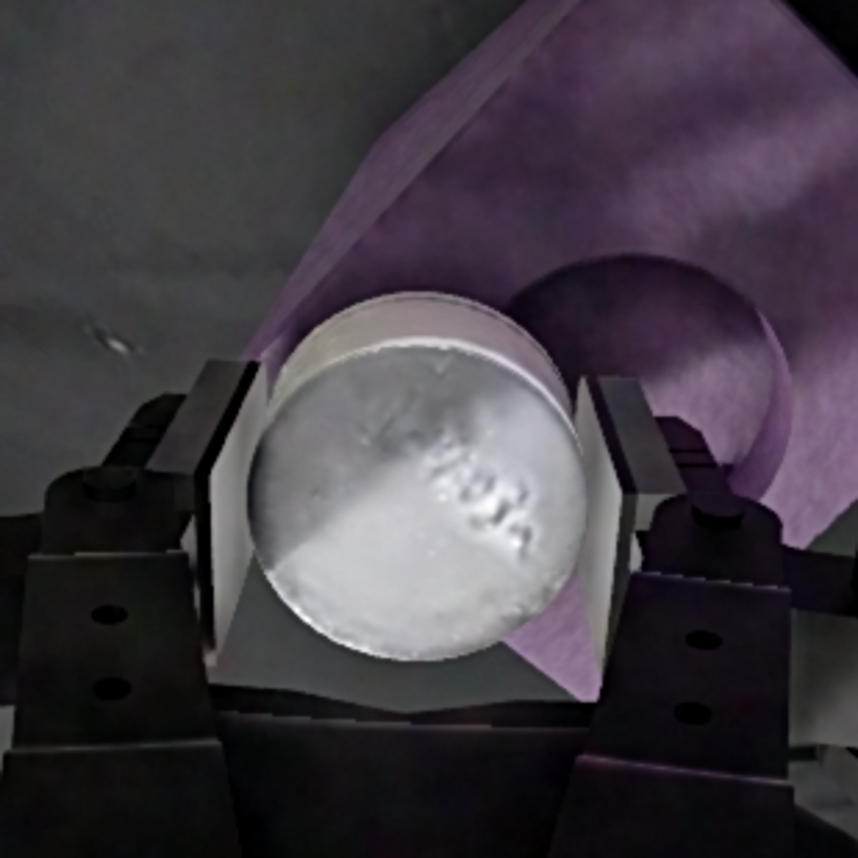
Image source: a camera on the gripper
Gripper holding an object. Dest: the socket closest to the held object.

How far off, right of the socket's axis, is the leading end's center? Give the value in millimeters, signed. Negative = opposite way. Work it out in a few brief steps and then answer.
Leading end at [419, 445], socket at [625, 420]
Gap along the axis ≈ 3.6 mm
Pushed straight in, it lands at [421, 435]
Its miss has a component of 204.6 px left
Scale that way ≈ 7.6 px/mm
Offset = 204.6 / 7.6 = 26.9 mm
Answer: -26.9
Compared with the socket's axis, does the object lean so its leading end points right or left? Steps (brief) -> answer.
Leading end at [419, 445]
20 mm back along its center line: [418, 500]
If it were straight, that would be at [407, 510]
The difference has a component of 11.5 px right
At about 8.74 px/mm, that's 11.5 / 8.74 = 1.3 mm
Its tail end leans asin(1.3 / 20) = 4° that way, so its leading end points left
Answer: left
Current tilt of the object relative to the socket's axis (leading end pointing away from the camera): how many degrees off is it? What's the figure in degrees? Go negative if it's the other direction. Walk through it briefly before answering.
If it were straight, the object would be seen about 22° from end-on
It's seen about 19° from end-on
Its tail end leans 22 - 19 = 3° towards the camera, so its leading end points away from the camera
Answer: 3
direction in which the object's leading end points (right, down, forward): [-0.05, -0.11, 0.99]
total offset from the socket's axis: 26.9 mm
